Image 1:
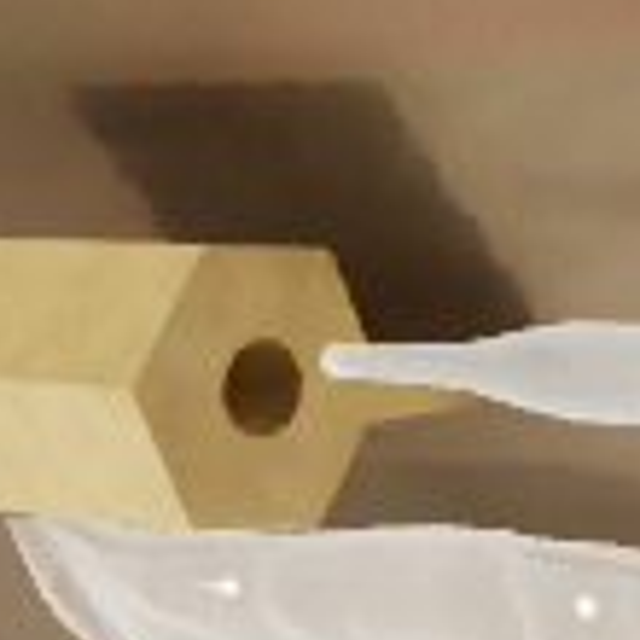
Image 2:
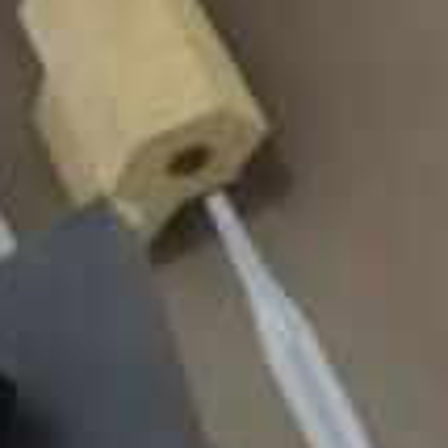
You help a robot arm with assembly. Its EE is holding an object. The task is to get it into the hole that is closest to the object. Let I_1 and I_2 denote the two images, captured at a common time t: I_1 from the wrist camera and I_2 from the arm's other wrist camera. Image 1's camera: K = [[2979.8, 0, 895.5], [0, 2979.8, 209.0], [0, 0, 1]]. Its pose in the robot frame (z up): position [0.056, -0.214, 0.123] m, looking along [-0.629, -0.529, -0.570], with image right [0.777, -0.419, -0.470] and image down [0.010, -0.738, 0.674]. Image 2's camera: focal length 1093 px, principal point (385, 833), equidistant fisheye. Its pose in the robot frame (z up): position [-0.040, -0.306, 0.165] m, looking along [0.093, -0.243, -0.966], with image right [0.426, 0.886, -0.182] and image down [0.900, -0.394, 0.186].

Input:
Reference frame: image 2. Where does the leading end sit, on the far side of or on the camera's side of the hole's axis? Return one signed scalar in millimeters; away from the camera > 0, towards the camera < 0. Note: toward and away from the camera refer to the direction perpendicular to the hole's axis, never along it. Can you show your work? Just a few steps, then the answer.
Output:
Image 2: leading end at (215, 198), hole at (188, 161)
Image 1: leading end at (335, 359), hole at (263, 388)
Let g be the gap along the axis, d the offset away from image 2's camera, and s the offset to the right in image 2
s ≈ 0.9 mm
In image 2 it looks 6.8 mm out along the axis: 0.86 g + 0.51 d = 6.8
In image 1 it looks -2.6 mm across the axis (down is positive): -0.65 d - 0.76 s = -2.6
Solving: g = 6.2 mm, d = 2.9 mm
Answer: +2.9
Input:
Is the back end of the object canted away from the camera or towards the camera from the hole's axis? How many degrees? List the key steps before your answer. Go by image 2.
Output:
Leading end at (215, 198)
30 mm back along its center line: (301, 368)
If it were straight, that would be at (301, 367)
The difference has a component of 1.1 px away from the camera
At about 2.27 px/mm, that's 1.1 / 2.27 = 0.5 mm
Its back end leans asin(0.5 / 30) = 1° that way, so its leading end points towards the camera
Answer: Away, 1°
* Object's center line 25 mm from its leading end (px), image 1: (572, 371)
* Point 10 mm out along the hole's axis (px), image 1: (349, 394)
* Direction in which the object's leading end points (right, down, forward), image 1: [-0.79, 0.00, 0.62]
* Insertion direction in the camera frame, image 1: [-0.78, -0.01, 0.63]
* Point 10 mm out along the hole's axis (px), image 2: (215, 213)
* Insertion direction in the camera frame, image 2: [-0.43, -0.90, -0.09]
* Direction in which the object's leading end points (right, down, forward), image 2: [-0.43, -0.90, -0.11]
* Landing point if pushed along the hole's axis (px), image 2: (198, 167)
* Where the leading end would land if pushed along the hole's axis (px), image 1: (282, 356)
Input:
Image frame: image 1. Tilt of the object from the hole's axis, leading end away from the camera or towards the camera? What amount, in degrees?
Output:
Towards, 1°
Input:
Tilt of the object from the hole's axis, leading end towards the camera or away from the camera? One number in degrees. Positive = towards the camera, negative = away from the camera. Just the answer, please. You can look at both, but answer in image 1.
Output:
+1
